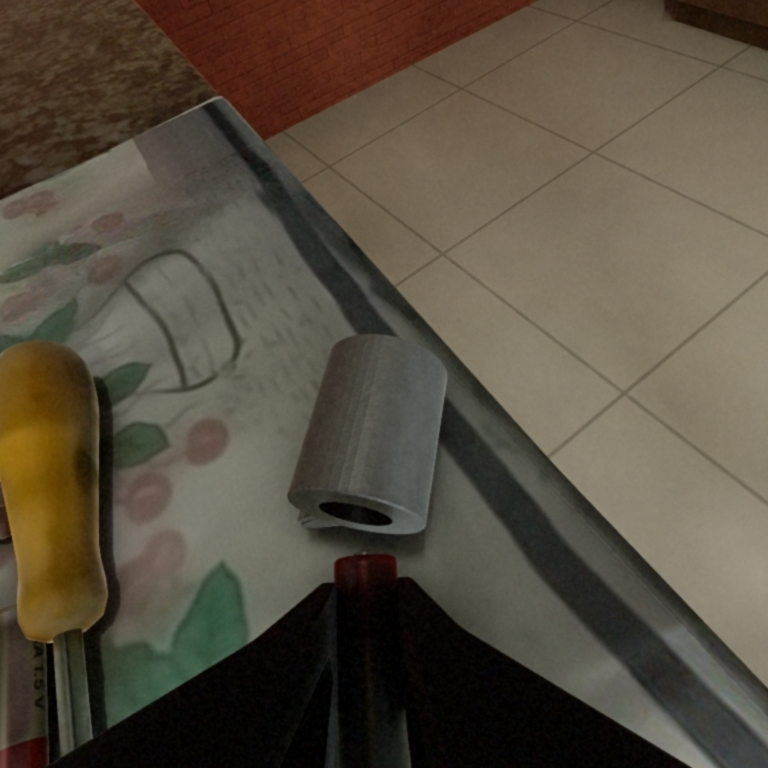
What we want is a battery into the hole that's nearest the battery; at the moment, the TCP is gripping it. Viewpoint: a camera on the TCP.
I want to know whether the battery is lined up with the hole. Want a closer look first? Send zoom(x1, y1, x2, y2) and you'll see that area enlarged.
zoom(180, 390, 530, 740)
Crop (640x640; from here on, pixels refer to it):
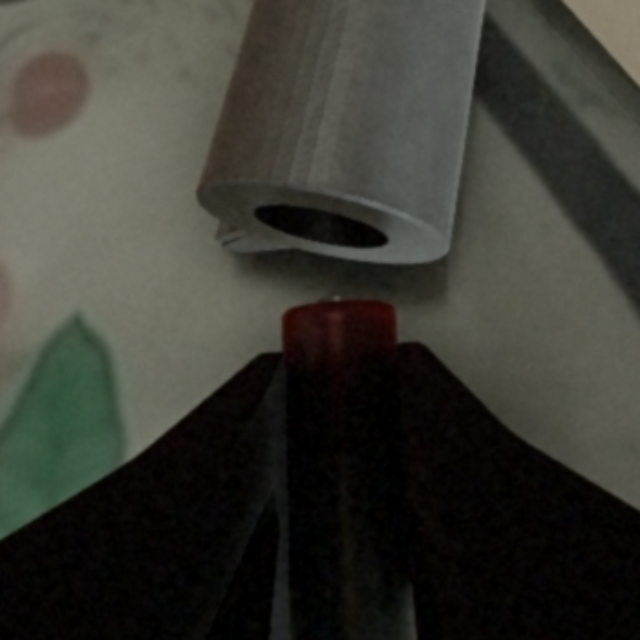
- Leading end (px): (338, 297)
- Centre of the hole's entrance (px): (320, 227)
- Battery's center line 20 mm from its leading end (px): (347, 484)
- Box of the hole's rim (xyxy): [253, 205, 388, 248]
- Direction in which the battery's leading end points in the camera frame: [-0.07, -0.89, 0.46]
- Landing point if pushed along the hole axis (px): (351, 230)
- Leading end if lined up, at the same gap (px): (306, 293)
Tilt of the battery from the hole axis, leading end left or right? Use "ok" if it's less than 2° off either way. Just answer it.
Left
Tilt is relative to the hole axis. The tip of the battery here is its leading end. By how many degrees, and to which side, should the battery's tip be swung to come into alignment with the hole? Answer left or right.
15.2 degrees, right
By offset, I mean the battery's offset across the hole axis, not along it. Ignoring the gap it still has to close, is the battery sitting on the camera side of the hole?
Yes
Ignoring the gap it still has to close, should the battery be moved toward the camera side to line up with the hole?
No
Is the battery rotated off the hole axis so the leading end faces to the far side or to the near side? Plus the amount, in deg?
0.9° to the near side
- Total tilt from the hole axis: 15.2°
